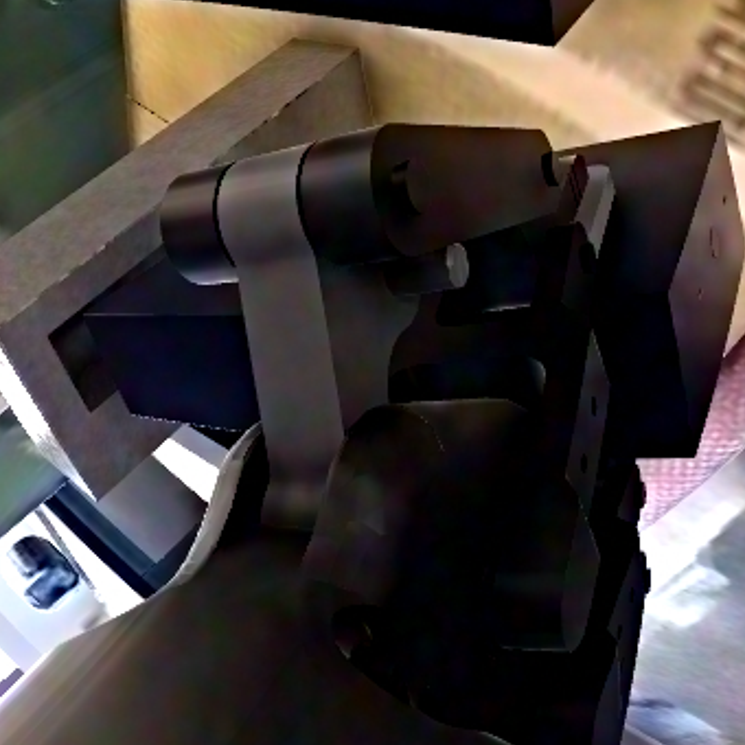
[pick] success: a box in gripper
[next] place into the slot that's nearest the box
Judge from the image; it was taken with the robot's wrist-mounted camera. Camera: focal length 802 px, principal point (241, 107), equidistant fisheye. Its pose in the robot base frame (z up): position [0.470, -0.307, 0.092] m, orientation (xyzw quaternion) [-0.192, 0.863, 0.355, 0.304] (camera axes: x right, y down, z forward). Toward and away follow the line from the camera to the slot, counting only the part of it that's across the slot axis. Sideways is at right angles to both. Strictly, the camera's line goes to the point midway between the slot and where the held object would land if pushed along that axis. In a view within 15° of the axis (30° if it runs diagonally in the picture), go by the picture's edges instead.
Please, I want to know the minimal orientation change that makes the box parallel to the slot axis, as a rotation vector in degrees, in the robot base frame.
[-5, 9, -17]

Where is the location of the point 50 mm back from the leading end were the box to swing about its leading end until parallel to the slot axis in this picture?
(317, 360)

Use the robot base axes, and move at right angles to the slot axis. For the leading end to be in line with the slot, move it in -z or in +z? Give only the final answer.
+z

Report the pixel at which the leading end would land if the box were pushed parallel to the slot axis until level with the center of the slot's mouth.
(162, 285)

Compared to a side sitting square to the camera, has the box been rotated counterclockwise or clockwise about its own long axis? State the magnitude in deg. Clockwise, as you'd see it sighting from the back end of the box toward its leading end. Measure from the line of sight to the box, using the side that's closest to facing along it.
counterclockwise, 29°

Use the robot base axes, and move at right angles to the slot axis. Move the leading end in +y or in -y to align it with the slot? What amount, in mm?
+y, 3.9 mm

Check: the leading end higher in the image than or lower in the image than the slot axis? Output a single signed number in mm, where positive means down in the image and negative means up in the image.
-5.2

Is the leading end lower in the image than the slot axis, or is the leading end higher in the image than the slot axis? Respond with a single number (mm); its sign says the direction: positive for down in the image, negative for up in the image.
-5.2

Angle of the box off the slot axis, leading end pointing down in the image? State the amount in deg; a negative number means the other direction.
18

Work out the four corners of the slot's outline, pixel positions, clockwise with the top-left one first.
(46, 335), (225, 192), (251, 272), (90, 413)

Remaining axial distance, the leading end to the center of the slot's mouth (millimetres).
15.0 mm

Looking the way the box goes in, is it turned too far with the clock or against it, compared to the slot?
With it

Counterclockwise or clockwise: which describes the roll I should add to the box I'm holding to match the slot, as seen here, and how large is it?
Counterclockwise, 10°.

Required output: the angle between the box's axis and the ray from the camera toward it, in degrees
42°

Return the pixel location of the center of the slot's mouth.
(159, 302)

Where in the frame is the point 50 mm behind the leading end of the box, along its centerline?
(318, 297)

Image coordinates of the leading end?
(193, 301)

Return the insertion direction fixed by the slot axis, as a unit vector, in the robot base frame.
[0.88, 0.47, 0.00]

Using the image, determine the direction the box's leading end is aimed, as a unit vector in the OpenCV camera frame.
[-0.71, 0.19, 0.68]

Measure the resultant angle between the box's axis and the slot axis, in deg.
20°
